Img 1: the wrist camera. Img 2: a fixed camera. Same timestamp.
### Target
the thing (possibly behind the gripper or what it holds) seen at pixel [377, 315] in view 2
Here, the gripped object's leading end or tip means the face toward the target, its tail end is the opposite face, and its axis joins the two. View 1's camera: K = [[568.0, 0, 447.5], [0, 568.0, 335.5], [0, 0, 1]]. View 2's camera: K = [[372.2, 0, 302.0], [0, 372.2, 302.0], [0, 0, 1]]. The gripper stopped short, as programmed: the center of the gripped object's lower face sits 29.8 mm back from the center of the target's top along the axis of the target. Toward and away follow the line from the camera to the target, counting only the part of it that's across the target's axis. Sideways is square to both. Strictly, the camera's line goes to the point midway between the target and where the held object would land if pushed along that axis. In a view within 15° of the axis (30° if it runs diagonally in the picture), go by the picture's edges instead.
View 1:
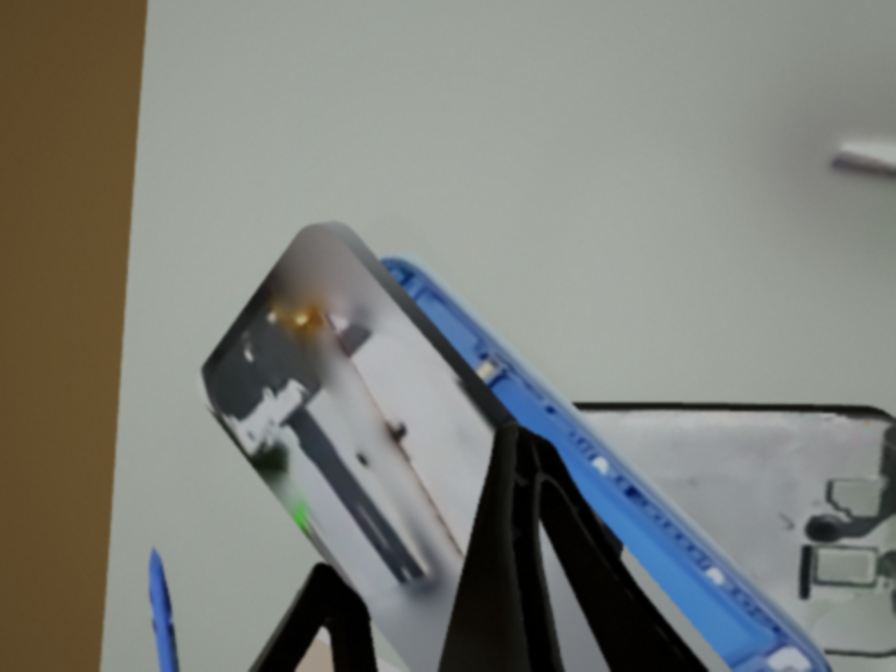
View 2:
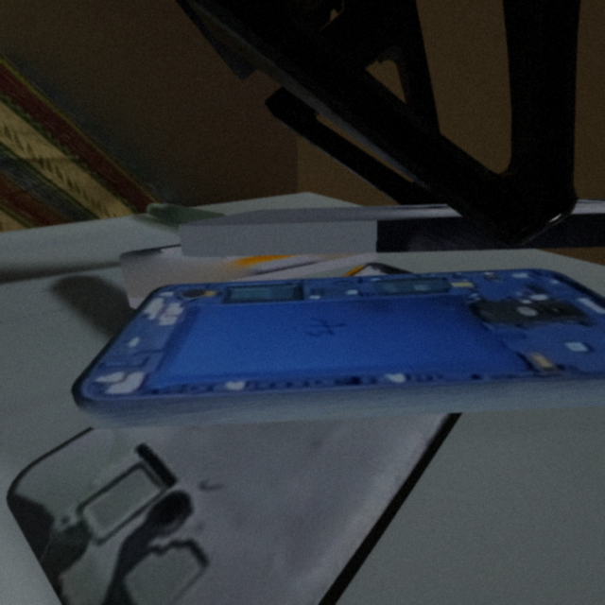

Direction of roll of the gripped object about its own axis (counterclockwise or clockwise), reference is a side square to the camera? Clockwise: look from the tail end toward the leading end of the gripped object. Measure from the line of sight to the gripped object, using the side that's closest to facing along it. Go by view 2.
counterclockwise
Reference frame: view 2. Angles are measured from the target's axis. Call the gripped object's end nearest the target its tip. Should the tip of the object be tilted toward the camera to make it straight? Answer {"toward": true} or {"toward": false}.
{"toward": false}
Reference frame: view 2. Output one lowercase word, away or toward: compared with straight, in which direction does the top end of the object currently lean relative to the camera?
away
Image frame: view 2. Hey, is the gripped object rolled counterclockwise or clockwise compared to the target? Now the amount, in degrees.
clockwise, 5.8 degrees
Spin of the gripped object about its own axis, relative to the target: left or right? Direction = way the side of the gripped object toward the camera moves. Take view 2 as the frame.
left
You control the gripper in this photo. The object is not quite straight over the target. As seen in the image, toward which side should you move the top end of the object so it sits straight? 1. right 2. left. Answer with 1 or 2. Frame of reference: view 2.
1
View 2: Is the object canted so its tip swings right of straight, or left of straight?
Right
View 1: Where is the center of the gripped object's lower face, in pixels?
[436, 518]
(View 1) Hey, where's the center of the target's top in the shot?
[511, 528]
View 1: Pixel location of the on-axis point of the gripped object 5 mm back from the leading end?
[427, 529]
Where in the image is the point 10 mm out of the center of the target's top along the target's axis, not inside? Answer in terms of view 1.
[503, 545]
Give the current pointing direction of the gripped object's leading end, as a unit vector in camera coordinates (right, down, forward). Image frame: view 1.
[0.42, -0.28, 0.87]
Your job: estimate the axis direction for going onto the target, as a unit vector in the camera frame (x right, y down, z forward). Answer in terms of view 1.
[0.33, -0.16, 0.93]
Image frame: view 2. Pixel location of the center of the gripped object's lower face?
[452, 231]
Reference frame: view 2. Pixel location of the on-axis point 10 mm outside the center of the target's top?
[379, 288]
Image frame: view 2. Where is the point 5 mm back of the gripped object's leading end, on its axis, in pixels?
[454, 214]
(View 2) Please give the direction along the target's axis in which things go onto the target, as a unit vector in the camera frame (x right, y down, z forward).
[0.02, 0.90, 0.43]
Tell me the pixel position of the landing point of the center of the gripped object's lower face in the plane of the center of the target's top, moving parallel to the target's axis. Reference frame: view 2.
[438, 317]
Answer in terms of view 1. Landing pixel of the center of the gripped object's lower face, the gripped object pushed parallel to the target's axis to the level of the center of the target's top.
[469, 474]
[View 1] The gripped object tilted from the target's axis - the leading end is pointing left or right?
right
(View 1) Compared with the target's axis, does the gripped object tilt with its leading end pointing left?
no
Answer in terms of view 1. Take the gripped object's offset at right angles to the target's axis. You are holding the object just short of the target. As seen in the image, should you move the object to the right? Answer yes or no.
Yes
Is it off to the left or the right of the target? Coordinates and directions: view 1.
left
